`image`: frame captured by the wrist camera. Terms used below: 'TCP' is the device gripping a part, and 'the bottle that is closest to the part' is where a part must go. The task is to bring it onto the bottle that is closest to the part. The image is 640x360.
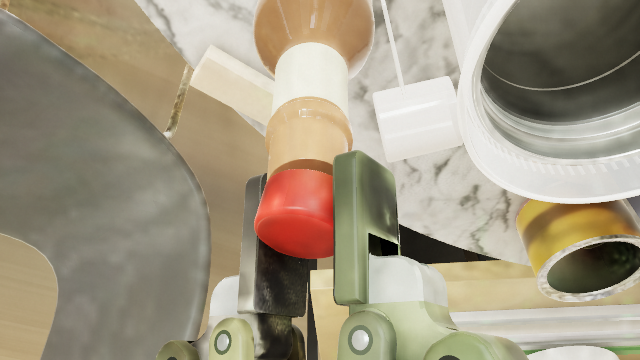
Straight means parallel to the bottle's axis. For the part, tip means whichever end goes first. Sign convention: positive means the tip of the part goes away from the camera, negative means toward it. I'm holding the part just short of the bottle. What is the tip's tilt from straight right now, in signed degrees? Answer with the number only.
-10
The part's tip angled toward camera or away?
toward
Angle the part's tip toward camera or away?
away
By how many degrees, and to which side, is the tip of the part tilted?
8° to the right
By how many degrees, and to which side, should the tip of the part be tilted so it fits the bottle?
8° to the left
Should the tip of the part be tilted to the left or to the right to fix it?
The tip should be tilted to the left.
